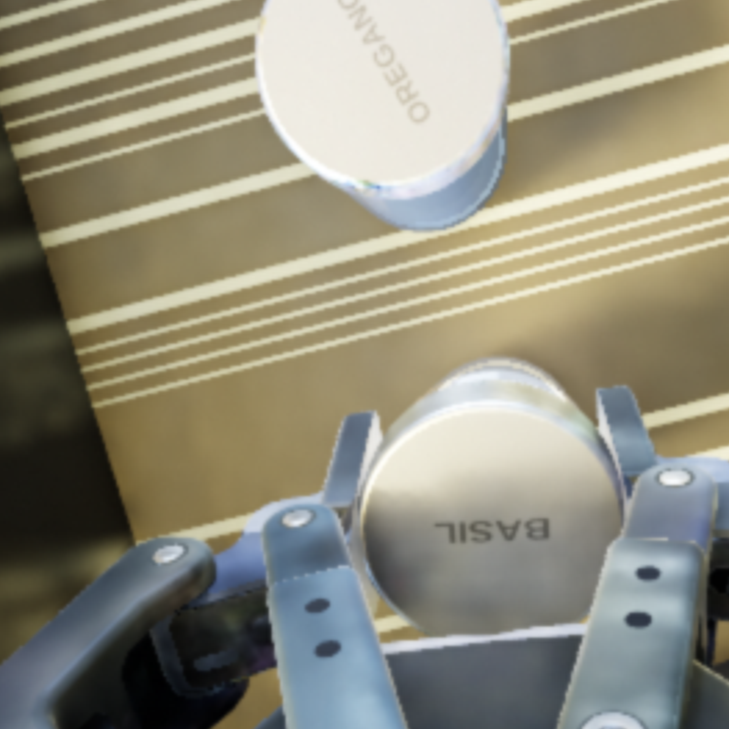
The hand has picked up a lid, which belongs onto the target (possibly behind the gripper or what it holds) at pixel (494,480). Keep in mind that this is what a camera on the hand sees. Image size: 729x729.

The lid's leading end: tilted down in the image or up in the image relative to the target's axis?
Up
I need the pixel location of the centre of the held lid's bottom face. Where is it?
[493, 501]
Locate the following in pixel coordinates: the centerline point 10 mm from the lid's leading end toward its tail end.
[492, 524]
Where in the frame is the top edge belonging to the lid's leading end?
[492, 377]
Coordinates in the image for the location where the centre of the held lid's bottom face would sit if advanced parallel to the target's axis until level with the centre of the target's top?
[494, 480]
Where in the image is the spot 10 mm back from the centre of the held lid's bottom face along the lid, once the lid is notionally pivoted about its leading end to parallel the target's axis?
[492, 512]
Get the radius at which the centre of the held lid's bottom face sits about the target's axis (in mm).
0.1 mm
